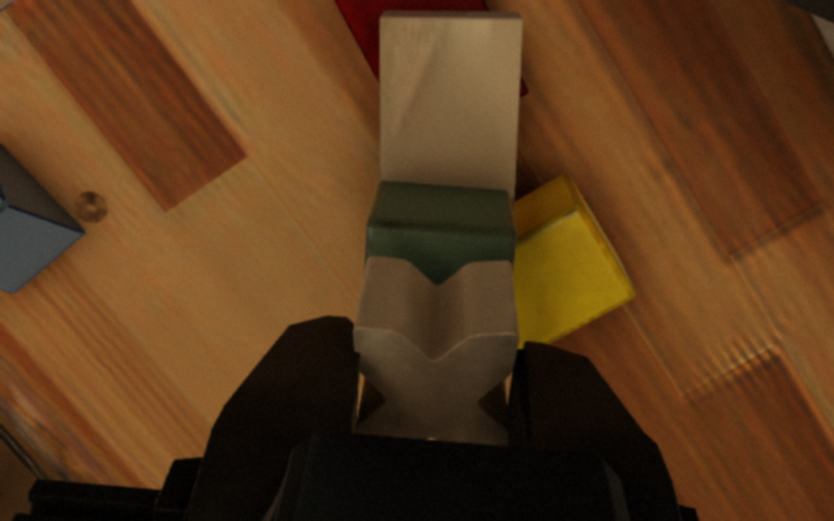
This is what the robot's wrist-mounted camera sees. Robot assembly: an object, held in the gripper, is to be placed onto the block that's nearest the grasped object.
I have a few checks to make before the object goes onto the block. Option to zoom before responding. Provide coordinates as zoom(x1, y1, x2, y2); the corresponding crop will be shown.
zoom(290, 130, 630, 470)
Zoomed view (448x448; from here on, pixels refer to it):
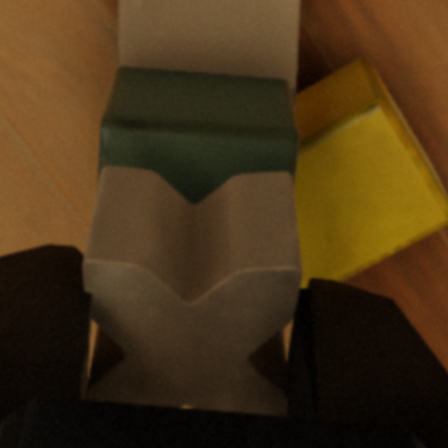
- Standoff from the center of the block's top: 19 mm
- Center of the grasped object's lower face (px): x=193, y=250
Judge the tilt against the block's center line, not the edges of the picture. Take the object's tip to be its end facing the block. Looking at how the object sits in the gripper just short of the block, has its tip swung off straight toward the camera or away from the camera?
Its tip has swung 6° toward the camera.
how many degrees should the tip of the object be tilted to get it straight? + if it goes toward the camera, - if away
-6°
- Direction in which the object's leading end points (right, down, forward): [0.04, -0.44, 0.90]
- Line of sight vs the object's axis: 30 deg
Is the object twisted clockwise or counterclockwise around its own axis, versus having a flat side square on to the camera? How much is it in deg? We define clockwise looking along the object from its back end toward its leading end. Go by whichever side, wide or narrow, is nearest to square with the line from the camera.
0 deg
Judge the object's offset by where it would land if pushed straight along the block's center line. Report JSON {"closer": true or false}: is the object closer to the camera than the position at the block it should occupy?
{"closer": true}
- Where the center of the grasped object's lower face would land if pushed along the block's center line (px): x=194, y=198
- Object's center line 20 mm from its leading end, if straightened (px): x=191, y=320
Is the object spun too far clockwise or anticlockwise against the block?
anticlockwise
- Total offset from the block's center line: 3 mm
